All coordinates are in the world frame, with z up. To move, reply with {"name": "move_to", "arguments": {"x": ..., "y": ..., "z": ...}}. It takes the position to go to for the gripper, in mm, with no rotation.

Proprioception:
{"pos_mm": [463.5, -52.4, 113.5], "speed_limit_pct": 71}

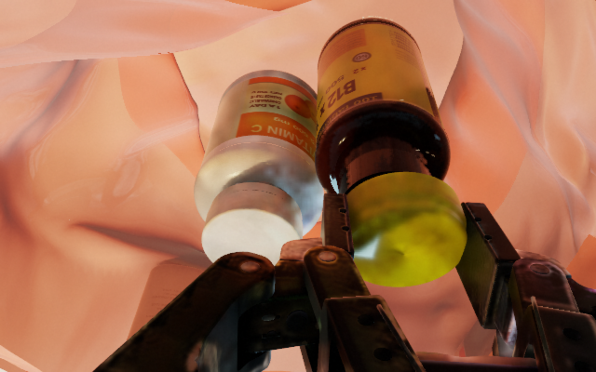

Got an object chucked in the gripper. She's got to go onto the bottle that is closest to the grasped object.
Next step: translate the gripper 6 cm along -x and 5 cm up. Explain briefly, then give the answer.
Now at [463.5, -52.4, 113.5]
Move by [-60.0, 0.0, 50.0]
x: 463.5 - 60.0 = 403.5
y: -52.4 + 0.0 = -52.4
z: 113.5 + 50.0 = 163.5
Final answer: {"name": "move_to", "arguments": {"x": 403.5, "y": -52.4, "z": 163.5}}
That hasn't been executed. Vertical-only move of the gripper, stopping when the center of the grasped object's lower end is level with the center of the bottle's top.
{"name": "move_to", "arguments": {"x": 463.5, "y": -52.4, "z": 110.3}}
